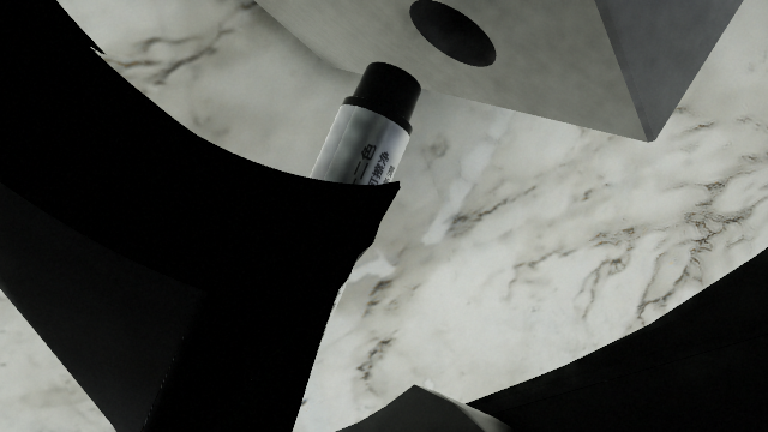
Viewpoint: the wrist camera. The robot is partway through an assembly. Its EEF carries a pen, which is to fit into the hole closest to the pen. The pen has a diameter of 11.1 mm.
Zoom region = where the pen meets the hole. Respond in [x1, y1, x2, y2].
[290, 0, 540, 250]
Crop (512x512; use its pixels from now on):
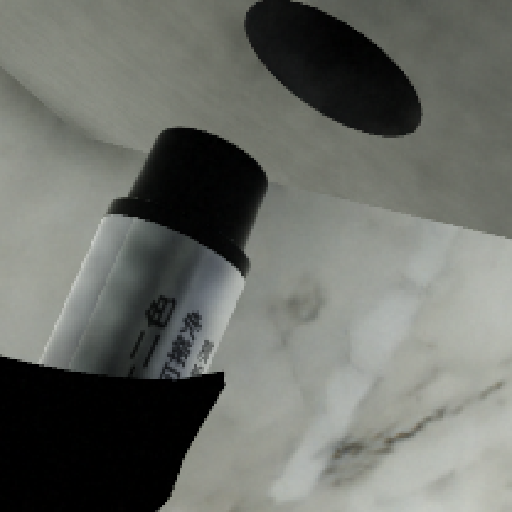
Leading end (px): [215, 158]
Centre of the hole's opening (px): [331, 73]
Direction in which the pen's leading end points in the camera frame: [0.39, -0.92, 0.06]
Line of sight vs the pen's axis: 69°
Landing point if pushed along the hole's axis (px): [261, 83]
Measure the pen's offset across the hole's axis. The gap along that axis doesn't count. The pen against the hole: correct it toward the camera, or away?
toward the camera
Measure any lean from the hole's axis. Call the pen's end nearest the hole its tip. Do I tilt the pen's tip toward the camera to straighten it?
Yes.
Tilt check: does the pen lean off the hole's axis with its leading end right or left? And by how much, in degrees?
Left, 8°
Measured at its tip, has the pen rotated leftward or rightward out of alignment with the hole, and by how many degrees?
Leftward, 8°
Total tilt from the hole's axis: 10°
